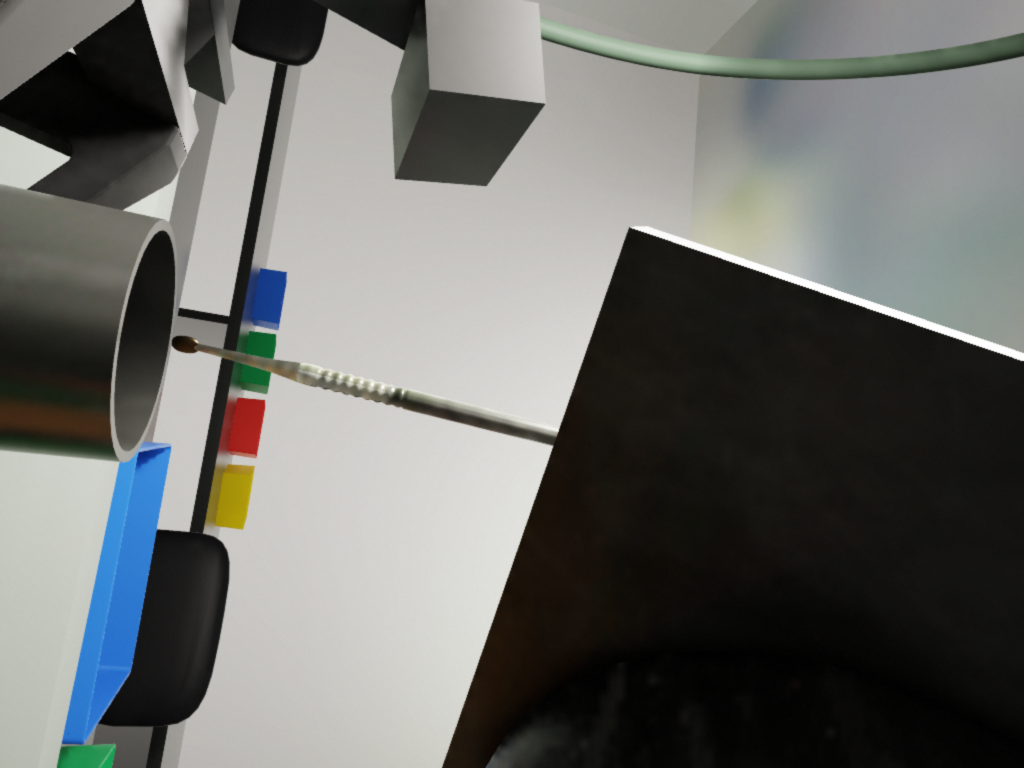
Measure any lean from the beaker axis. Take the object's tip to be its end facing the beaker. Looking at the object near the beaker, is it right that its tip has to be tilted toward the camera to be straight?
Yes

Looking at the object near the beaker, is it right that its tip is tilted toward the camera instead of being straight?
No

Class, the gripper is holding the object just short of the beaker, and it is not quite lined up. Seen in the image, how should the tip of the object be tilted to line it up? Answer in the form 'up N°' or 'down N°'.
down 5°

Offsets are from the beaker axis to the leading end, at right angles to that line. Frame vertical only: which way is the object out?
Toward the top
